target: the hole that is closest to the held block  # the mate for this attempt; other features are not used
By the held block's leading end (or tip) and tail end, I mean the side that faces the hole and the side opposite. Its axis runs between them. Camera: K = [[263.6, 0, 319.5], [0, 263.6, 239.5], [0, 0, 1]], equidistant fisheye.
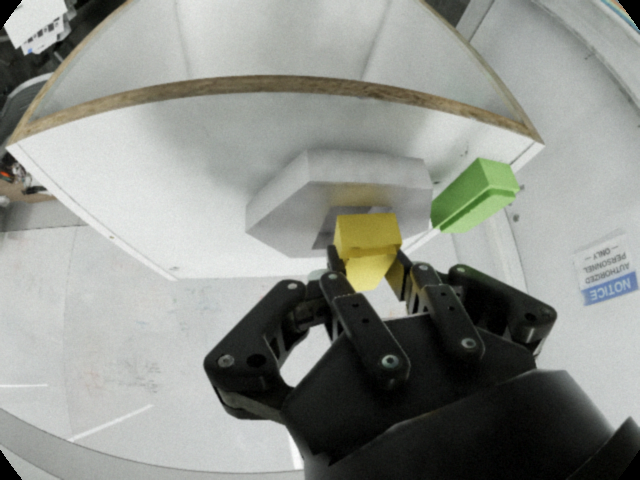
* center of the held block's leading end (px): [358, 242]
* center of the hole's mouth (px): [346, 231]
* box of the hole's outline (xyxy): [311, 205, 393, 249]
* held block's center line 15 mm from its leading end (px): [361, 263]
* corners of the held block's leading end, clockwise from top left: [337, 215], [394, 212], [372, 260], [330, 263]
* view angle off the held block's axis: 63°
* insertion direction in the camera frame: [-0.10, -0.93, 0.35]
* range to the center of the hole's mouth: 17.2 cm
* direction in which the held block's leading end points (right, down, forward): [-0.09, -0.88, 0.48]
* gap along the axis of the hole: 0.85 cm
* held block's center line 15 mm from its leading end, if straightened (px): [361, 264]
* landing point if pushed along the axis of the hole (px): [356, 229]
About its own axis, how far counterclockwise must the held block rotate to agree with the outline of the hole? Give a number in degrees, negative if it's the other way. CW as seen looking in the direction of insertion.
-8
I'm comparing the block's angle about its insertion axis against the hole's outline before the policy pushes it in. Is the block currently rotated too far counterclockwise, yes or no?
Yes.
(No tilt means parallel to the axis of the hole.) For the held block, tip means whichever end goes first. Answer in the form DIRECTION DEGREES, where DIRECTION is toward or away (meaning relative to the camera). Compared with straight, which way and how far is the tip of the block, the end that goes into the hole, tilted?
away 8
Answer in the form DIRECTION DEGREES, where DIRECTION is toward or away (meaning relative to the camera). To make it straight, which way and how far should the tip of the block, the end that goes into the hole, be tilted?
toward 8
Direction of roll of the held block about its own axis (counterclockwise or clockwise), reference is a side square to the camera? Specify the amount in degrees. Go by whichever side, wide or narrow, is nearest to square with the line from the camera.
clockwise, 13°
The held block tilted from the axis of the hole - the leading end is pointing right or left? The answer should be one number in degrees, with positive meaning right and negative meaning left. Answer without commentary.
-1
